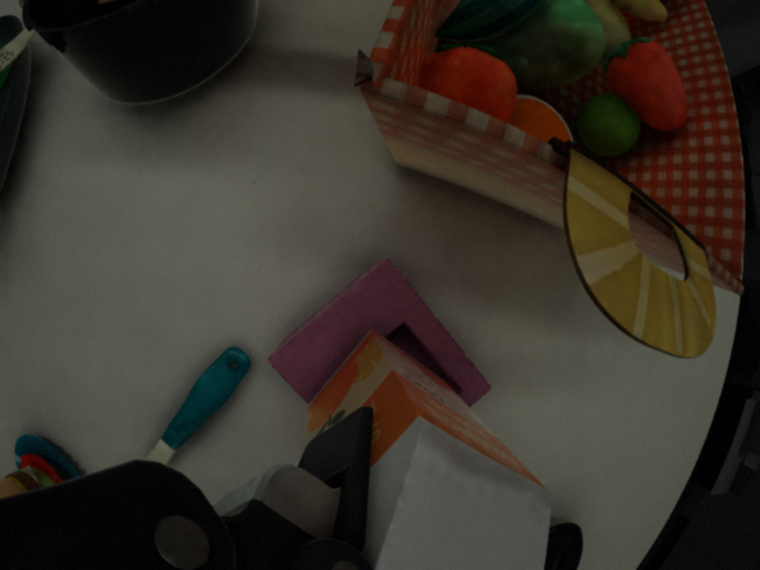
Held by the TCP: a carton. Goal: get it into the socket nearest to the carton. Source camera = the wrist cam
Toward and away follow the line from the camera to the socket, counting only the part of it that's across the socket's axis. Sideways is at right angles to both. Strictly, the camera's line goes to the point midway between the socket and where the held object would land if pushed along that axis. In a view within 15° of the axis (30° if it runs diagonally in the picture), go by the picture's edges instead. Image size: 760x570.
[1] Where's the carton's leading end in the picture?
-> (377, 393)
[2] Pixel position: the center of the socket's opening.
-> (396, 390)
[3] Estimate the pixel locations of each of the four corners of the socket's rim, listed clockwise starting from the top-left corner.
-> (322, 387), (404, 319), (463, 390), (387, 452)
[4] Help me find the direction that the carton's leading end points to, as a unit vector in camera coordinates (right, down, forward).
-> [-0.14, -0.07, 0.99]
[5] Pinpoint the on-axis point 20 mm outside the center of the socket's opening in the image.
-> (406, 410)
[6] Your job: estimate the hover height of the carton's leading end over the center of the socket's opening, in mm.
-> 1 mm
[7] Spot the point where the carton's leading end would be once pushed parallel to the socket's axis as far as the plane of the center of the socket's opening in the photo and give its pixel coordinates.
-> (377, 392)
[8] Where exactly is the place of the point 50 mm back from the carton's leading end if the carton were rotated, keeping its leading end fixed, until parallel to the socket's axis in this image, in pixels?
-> (402, 461)
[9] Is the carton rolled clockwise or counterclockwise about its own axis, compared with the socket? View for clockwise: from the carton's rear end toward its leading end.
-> Counterclockwise
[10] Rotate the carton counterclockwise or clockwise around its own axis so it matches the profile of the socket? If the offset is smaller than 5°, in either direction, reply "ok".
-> Clockwise
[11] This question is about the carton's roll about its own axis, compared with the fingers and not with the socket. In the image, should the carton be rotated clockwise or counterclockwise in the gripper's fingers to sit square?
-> clockwise
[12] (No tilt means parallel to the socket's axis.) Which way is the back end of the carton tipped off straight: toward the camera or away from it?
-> The back end is tipped away from the camera.
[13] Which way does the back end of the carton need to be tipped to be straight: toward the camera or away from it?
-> The back end needs to be tipped toward the camera.
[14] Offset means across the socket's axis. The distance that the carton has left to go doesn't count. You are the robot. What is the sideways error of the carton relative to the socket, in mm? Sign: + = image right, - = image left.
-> -7 mm
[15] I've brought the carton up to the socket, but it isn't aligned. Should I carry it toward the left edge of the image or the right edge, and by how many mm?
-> The right edge, 7 mm
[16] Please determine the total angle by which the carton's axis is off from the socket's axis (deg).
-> 1.6°
